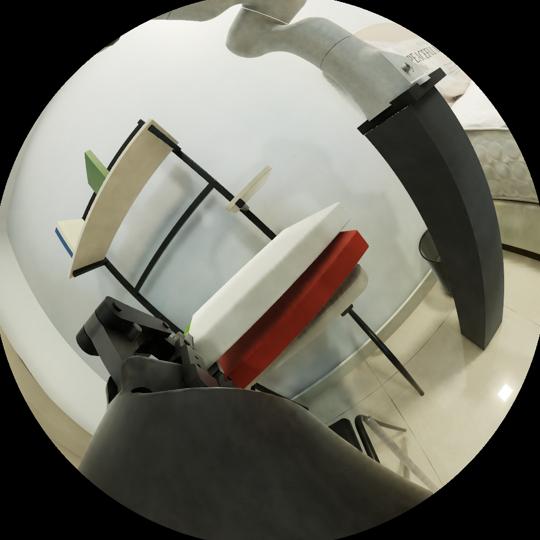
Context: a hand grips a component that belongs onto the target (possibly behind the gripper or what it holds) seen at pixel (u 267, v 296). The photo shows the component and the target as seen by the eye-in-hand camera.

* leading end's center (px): [263, 283]
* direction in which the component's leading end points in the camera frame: [0.64, 0.74, 0.21]
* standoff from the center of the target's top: 14.3 mm
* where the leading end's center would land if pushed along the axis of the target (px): [272, 290]

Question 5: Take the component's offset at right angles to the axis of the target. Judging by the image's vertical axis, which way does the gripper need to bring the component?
Down

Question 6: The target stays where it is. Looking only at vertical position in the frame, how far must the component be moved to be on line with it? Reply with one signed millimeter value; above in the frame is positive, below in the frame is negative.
-9.0 mm

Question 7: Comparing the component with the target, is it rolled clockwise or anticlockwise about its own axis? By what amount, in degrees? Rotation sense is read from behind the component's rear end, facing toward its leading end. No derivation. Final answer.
11° anticlockwise

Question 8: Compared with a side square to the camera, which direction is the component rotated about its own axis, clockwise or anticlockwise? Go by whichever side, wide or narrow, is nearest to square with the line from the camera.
anticlockwise

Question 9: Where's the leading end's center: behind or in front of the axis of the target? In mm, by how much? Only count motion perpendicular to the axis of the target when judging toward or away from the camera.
Unclear from this view: somewhere between 14.0 mm in front and 3.0 mm behind. I'd look again from closer, or from another side.

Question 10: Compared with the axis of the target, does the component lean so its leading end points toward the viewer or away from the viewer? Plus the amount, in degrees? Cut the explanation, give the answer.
0°
